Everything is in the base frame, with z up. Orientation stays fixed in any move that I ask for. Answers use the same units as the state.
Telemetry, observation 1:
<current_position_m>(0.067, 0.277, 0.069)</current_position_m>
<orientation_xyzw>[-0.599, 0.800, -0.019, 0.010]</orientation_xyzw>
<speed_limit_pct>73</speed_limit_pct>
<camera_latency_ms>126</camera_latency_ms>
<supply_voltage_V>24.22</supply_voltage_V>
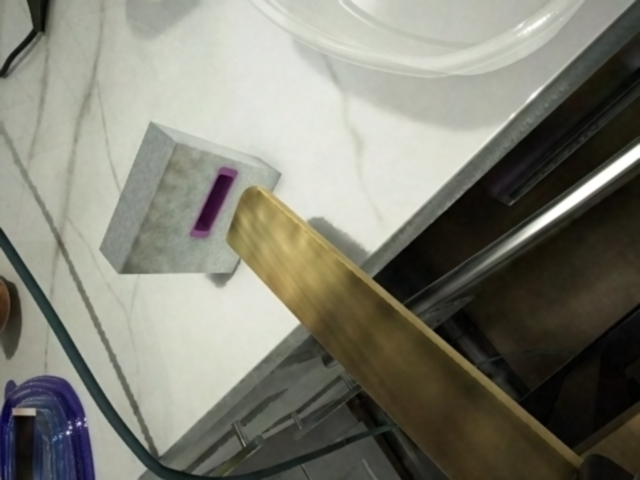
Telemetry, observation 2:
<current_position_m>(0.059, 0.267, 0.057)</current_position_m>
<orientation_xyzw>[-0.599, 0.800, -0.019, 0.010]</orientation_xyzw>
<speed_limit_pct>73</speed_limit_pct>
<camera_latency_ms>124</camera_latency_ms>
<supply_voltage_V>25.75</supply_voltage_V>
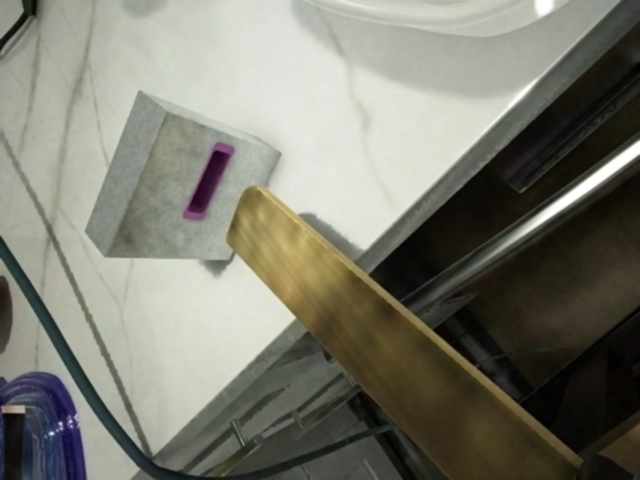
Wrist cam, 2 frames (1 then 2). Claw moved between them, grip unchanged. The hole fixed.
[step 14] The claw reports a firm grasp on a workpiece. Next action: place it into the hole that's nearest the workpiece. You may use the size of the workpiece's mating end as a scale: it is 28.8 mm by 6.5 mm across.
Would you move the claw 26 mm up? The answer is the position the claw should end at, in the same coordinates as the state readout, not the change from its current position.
(0.059, 0.267, 0.083)

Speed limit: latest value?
73%
